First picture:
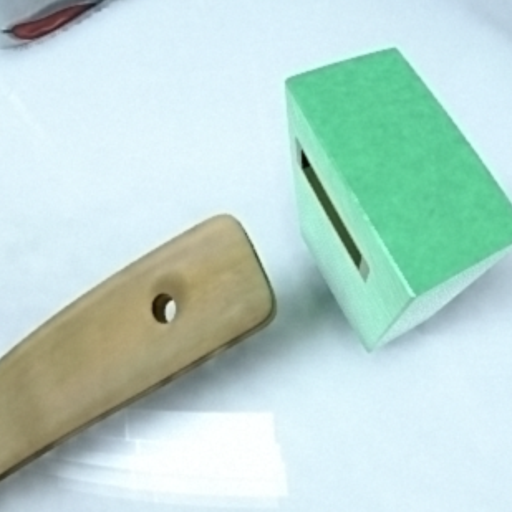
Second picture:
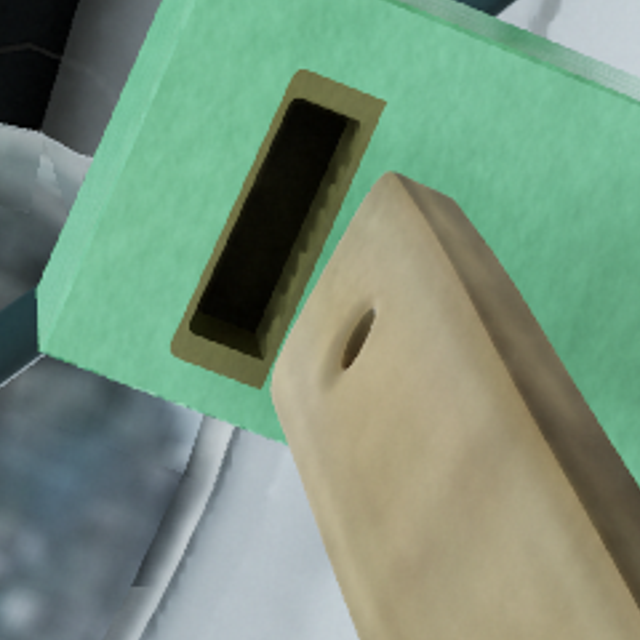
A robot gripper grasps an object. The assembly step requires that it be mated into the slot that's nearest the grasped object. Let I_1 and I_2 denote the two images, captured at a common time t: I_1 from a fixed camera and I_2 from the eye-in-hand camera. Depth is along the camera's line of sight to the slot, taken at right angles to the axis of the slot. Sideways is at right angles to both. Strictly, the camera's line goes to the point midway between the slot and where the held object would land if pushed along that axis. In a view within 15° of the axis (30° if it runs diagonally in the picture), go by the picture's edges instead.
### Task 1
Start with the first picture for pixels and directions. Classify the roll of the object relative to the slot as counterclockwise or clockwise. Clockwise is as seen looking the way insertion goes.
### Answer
Clockwise
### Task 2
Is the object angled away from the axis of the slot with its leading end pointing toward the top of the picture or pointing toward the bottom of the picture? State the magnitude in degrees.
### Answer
0 degrees
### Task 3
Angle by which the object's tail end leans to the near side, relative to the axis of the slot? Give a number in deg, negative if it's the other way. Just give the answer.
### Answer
-2
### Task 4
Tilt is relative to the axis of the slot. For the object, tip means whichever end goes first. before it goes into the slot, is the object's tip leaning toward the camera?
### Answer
yes
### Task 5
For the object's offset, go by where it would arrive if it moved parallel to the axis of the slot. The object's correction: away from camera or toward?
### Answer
Toward the camera.
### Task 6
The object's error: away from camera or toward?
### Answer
Away from the camera.
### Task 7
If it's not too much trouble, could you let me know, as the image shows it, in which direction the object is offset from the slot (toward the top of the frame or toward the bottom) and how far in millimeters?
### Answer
Toward the bottom of the frame, 3.2 mm
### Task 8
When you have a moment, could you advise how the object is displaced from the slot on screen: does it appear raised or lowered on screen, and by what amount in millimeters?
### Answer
Lowered, 3.2 mm
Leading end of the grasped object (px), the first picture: [259, 259]
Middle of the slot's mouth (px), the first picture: [328, 207]
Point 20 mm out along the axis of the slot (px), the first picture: [237, 252]
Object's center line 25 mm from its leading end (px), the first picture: [157, 315]
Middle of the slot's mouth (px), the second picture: [276, 227]
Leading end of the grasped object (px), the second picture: [351, 282]
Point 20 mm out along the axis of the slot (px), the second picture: [296, 279]
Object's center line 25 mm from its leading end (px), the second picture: [392, 365]
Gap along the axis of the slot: 16.8 mm
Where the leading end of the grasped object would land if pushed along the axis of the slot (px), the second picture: [331, 238]
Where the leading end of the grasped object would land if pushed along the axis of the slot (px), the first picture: [330, 223]
